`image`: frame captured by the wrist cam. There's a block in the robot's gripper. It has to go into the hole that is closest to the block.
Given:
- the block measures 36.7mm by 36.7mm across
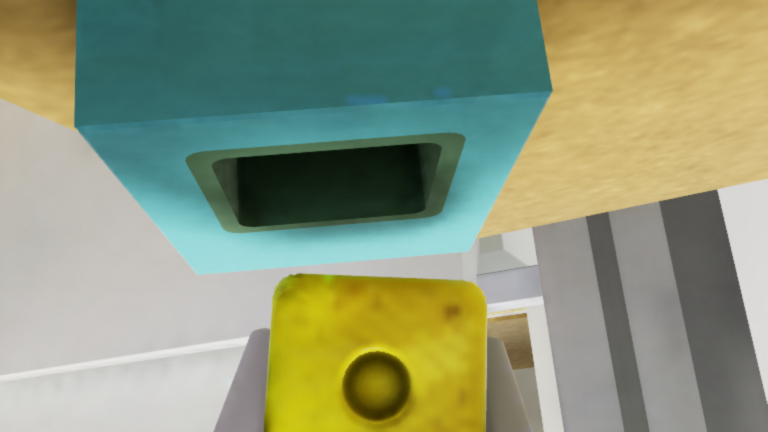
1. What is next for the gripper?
Tilt the block's rear end 7.7 degrees right and 5.5 degrees to the near side, pivoting on its leading end. Shift the block 0.0076 m left and 0.0076 m to the near side. Then guide it straight in.
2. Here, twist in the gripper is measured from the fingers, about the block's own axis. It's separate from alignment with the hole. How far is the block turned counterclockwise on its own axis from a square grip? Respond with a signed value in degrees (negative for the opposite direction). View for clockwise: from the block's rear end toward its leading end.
+0.7
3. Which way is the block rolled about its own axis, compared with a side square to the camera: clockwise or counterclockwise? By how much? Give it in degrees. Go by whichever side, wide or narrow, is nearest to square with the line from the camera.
0.4 degrees clockwise
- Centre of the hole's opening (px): (330, 189)
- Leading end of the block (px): (379, 287)
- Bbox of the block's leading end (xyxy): [275, 270, 486, 300]
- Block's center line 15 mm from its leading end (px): (376, 367)
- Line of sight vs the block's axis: 83.2 degrees
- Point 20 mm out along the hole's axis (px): (339, 294)
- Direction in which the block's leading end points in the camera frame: [0.04, -0.98, 0.21]
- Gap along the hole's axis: 0.0178 m
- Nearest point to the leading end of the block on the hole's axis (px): (338, 282)
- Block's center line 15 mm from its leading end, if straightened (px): (387, 366)
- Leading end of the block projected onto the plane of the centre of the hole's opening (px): (371, 199)
